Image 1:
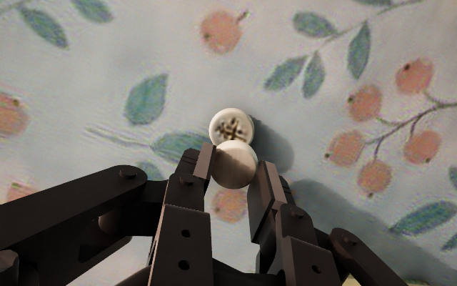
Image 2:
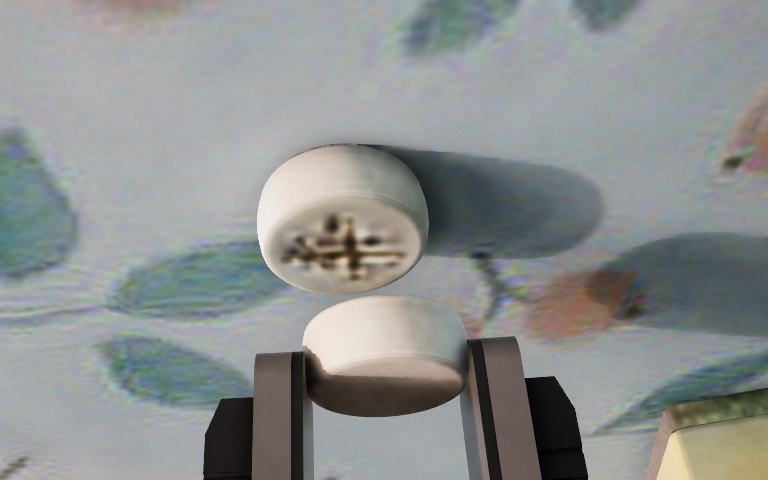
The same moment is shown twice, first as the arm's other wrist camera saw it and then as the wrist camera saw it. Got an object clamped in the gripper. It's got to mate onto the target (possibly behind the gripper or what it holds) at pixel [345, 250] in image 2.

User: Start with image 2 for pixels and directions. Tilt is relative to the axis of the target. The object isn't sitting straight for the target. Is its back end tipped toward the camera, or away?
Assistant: Away
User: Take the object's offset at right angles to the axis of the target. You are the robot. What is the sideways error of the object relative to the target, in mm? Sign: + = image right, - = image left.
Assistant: +4.6 mm
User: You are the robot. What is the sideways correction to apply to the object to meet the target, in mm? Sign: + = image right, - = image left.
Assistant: -4.6 mm
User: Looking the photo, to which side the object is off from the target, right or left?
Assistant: Right
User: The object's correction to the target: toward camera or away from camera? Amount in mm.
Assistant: Toward camera, 12.9 mm.
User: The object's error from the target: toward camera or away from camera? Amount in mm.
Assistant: Away from camera, 12.9 mm.
